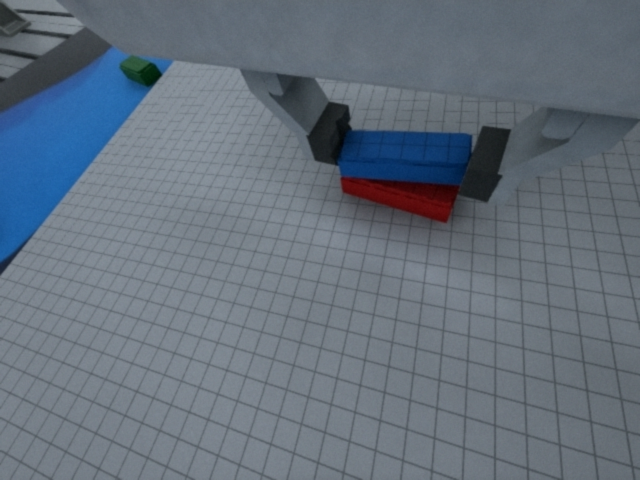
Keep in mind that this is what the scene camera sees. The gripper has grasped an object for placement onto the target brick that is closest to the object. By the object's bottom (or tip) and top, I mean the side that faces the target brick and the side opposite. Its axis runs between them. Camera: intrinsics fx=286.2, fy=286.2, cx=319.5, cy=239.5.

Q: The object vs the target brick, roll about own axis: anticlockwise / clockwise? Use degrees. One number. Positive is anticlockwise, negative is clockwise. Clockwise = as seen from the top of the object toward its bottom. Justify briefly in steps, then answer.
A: Across its bottom, its midline runs from (344, 161) to (465, 168)
Matched to the target brick, that would run from (348, 151) to (462, 179)
So it's rolled about 13° anticlockwise
Answer: 13
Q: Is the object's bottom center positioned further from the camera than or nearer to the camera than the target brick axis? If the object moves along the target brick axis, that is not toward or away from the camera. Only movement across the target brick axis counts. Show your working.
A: Bottom at (401, 164), target brick at (398, 176)
Gap along the axis ≈ 3.9 mm
Pushed straight on, it lands at (400, 171)
Its miss has a component of 5.1 px further from the camera
Scale that way ≈ 1.85 px/mm
Offset = 5.1 / 1.85 = 2.8 mm
Answer: Further
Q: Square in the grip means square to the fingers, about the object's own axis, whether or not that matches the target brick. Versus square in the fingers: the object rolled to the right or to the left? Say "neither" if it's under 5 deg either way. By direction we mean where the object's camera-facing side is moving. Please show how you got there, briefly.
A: Across its bottom, its midline runs from (344, 161) to (465, 168)
Square in the fingers, that would run from (347, 152) to (463, 178)
So it's rolled about 12° to the right
Answer: Right
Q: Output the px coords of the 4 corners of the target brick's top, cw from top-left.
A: (355, 152), (461, 177), (450, 205), (341, 175)
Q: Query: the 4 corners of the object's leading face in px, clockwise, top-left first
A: (348, 147), (466, 152), (464, 185), (340, 176)
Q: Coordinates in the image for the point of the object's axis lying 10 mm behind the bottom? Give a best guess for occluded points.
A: (402, 147)
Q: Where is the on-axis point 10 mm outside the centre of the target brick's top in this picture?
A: (400, 159)
